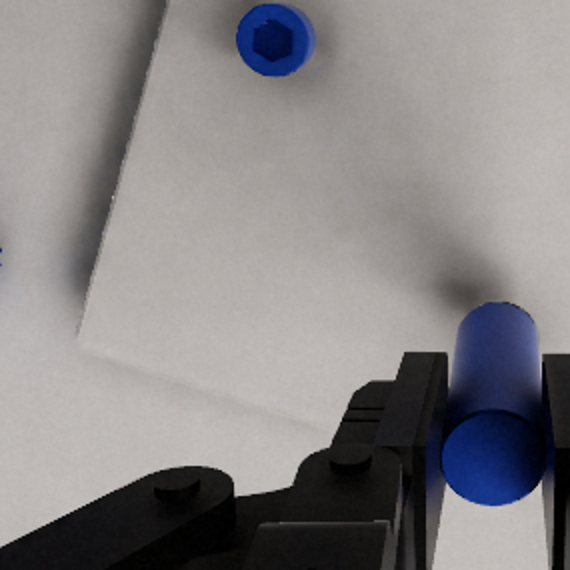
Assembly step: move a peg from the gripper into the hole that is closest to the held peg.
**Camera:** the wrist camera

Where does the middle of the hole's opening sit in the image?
(498, 339)
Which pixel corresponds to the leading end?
(497, 340)
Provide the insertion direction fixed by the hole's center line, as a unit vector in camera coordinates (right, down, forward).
[-0.05, -0.28, 0.96]
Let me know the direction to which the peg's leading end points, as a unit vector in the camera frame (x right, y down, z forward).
[-0.02, -0.28, 0.96]
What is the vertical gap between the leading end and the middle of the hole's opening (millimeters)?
10.4
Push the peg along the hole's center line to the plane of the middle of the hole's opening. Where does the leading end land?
(496, 322)
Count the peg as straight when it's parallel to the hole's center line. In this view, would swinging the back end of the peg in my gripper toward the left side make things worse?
Yes
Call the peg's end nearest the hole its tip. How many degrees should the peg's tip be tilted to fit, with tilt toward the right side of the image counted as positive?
-2°
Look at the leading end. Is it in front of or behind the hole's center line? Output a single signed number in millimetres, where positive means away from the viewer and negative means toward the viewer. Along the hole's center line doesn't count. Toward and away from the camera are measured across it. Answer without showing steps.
-4.0
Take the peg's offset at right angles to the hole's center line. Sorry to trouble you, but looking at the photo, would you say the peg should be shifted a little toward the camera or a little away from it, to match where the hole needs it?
away
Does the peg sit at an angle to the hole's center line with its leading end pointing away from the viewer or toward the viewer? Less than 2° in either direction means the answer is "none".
none
